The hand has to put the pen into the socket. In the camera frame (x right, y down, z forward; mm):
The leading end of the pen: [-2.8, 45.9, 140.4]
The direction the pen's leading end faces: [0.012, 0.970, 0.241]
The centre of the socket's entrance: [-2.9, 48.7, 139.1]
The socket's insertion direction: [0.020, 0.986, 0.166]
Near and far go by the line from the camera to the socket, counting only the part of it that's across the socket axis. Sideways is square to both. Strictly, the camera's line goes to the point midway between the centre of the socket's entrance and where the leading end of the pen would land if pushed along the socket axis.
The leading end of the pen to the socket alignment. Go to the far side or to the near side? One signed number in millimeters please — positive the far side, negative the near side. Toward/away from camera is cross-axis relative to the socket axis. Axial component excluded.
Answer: -1.7
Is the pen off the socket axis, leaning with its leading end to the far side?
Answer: yes
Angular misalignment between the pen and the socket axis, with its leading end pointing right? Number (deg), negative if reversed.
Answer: 0
